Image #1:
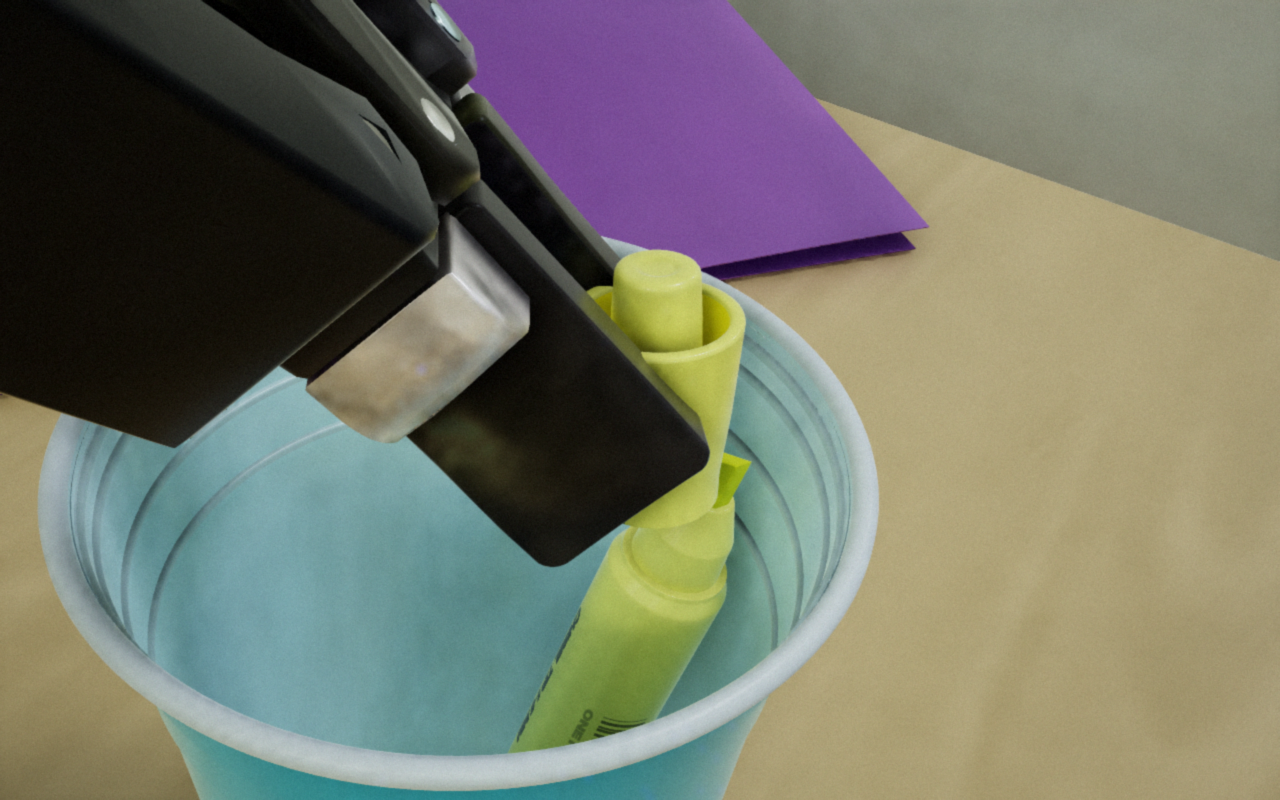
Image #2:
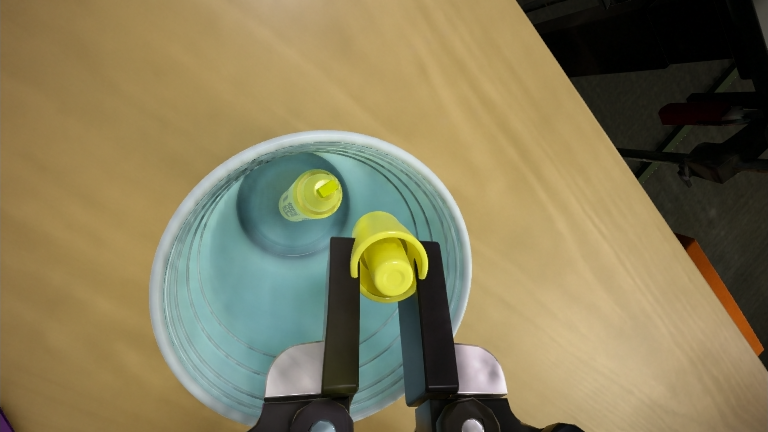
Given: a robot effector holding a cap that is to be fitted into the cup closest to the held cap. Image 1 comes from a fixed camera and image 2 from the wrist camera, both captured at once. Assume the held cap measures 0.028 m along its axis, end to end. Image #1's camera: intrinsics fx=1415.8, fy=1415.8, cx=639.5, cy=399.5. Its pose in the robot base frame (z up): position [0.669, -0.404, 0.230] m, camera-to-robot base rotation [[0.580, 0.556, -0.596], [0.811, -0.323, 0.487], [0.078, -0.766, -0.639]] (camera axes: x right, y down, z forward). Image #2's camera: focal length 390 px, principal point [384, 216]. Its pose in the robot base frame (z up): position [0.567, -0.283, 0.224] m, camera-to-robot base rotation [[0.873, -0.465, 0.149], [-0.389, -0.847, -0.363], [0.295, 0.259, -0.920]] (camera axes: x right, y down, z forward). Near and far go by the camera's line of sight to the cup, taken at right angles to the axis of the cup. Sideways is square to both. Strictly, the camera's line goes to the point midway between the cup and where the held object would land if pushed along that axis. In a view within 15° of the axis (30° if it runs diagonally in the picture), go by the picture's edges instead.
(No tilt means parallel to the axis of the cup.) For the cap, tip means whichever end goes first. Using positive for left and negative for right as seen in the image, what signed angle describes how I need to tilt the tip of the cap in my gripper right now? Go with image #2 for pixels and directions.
9°
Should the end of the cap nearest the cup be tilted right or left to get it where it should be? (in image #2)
left
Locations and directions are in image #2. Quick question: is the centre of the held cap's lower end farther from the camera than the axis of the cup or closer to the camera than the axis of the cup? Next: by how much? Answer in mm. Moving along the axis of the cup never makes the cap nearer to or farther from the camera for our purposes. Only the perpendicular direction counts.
10.3 mm closer
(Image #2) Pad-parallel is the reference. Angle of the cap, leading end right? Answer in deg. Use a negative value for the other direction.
0
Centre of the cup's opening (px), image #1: [473, 434]
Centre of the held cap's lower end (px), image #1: [652, 489]
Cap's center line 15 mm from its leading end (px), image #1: [655, 374]
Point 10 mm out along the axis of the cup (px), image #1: [473, 368]
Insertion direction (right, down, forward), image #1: [-0.08, 0.77, 0.64]
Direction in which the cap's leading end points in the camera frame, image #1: [-0.02, 0.85, 0.52]
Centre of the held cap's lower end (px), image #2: [377, 235]
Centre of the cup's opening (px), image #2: [329, 296]
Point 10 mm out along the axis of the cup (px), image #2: [335, 313]
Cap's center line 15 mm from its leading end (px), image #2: [385, 256]
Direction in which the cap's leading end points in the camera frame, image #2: [-0.15, -0.30, 0.94]
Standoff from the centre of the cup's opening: 2.4 mm
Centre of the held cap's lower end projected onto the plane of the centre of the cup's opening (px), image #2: [375, 233]
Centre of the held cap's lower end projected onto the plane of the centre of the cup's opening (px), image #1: [650, 504]
